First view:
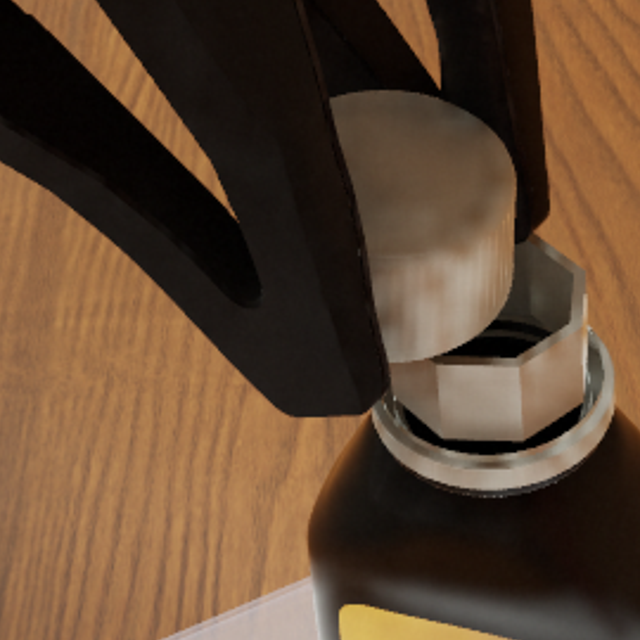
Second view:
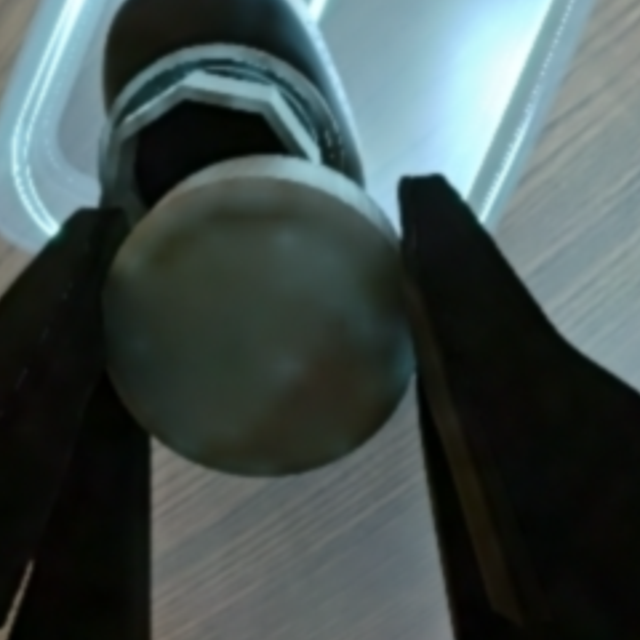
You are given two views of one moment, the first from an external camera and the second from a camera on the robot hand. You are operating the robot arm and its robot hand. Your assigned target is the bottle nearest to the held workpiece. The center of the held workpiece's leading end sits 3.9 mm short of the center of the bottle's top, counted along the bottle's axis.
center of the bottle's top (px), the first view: (486, 296)
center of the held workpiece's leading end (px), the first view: (384, 269)
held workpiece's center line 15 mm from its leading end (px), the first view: (385, 174)
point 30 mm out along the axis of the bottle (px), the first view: (473, 92)
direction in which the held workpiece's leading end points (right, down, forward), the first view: [-0.02, 0.70, 0.71]
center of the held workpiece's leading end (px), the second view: (268, 295)
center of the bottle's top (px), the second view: (207, 196)
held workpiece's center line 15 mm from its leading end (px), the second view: (257, 334)
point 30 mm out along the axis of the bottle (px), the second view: (167, 288)
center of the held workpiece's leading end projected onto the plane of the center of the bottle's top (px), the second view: (269, 283)
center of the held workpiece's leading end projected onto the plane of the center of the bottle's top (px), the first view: (386, 293)
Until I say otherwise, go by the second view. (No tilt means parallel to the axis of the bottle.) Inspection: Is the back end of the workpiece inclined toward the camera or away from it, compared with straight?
The back end is inclined 5° toward the camera.
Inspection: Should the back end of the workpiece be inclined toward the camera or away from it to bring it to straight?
The back end should be inclined 5° away from the camera.
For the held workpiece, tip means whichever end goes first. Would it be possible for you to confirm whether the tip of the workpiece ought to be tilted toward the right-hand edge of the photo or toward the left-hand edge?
It ought to be tilted toward the left-hand edge.
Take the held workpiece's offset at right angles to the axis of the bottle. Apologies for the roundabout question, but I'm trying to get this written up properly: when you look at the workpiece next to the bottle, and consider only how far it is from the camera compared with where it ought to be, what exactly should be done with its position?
Move it closer to the camera
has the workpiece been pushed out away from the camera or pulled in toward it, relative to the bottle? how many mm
pushed out away from the camera, 7.8 mm
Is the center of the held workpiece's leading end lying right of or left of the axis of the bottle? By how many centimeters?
right, 0.88 cm
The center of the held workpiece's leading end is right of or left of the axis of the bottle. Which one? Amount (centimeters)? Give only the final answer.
right, 0.88 cm
